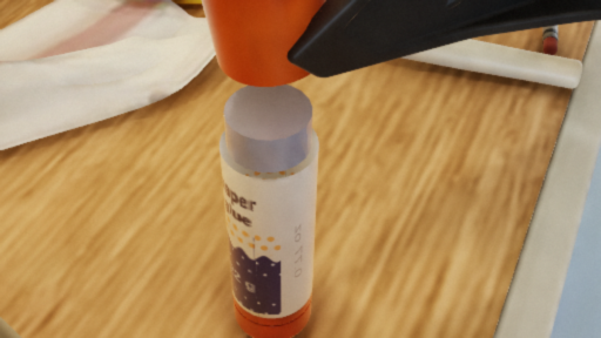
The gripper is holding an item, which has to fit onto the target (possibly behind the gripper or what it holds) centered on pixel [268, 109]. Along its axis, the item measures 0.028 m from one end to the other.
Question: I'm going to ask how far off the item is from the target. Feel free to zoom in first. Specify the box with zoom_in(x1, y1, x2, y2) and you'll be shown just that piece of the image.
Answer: zoom_in(170, 0, 410, 240)
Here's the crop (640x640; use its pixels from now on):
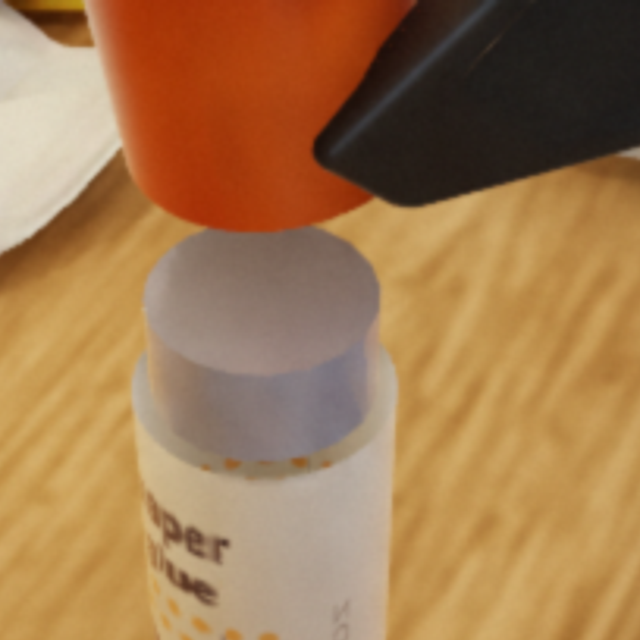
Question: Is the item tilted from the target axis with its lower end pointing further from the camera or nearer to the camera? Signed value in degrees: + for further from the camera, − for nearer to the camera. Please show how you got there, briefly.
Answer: Lower end at [278, 126]
10 mm back along its center line: [260, 33]
If it were straight, that would be at [277, 27]
The difference has a component of 3.7 px nearer to the camera
At about 6.9 px/mm, that's 3.7 / 6.9 = 0.5 mm
Its top leans asin(0.5 / 10) = 3° that way, so its lower end points further from the camera
Final answer: 3
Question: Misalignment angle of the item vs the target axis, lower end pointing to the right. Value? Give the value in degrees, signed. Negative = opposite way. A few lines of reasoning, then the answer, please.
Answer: Lower end at [278, 126]
10 mm back along its center line: [260, 33]
If it were straight, that would be at [277, 27]
The difference has a component of 17.0 px to the left
At about 12.17 px/mm, that's 17.0 / 12.17 = 1.4 mm
Its top leans asin(1.4 / 10) = 8° that way, so its lower end points to the right
Final answer: 8
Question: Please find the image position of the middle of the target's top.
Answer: [261, 293]
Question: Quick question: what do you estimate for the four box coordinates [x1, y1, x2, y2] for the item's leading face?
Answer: [126, 29, 434, 234]
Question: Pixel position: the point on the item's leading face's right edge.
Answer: [434, 107]
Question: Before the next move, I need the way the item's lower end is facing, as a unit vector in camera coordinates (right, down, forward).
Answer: [0.13, 0.65, 0.75]
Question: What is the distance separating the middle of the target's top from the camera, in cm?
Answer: 18.8 cm
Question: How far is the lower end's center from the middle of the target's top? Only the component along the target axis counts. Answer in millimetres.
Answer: 18.1 mm
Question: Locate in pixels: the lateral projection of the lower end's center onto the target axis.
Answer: [257, 133]
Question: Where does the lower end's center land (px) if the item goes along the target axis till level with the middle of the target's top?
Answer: [281, 286]
